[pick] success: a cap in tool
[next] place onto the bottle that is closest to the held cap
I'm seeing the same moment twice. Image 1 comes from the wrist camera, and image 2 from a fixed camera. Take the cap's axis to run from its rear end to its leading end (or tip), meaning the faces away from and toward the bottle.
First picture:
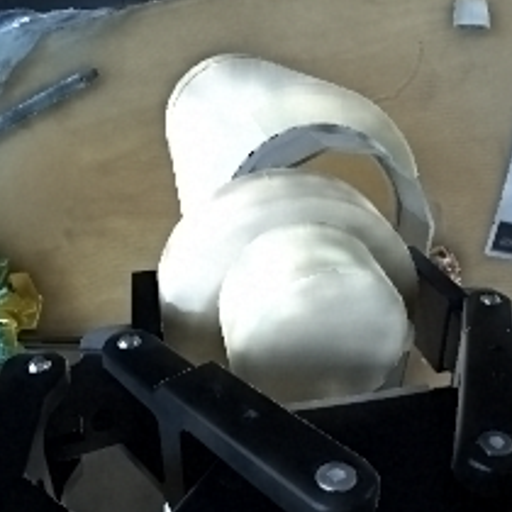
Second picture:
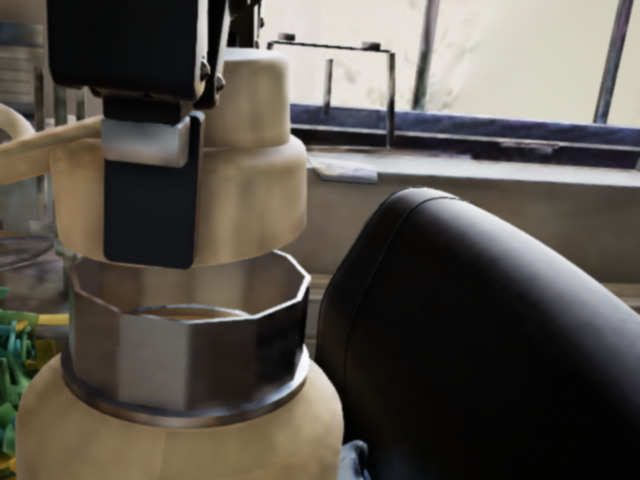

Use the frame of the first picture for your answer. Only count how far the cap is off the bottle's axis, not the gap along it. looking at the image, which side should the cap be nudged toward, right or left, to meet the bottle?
right

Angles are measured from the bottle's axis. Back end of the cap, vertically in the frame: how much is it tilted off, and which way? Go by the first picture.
5°, down

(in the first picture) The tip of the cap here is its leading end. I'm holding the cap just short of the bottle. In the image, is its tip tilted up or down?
Up

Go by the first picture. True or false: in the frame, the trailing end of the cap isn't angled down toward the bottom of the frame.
False

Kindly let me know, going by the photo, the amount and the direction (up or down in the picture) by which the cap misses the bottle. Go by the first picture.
Down, 7 mm
